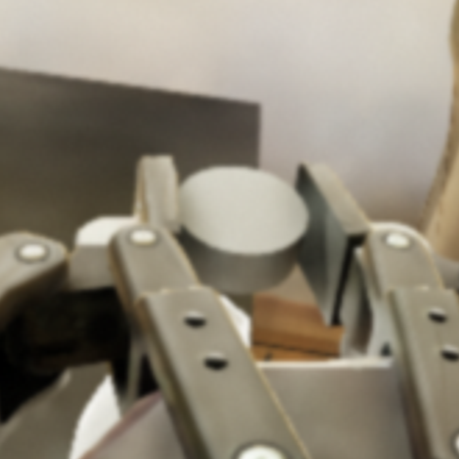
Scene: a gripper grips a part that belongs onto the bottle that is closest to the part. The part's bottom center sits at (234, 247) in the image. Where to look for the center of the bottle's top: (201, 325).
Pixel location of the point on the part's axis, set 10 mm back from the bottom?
(240, 214)

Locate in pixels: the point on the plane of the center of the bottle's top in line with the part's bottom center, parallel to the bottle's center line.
(221, 310)

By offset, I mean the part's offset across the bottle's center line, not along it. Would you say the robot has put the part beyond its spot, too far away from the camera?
Yes

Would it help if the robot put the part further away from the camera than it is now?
No

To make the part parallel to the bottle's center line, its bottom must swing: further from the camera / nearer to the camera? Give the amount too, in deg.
Nearer, 4°

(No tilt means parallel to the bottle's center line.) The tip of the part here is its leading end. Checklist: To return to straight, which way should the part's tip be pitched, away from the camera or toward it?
The tip should be pitched 4° toward the camera.
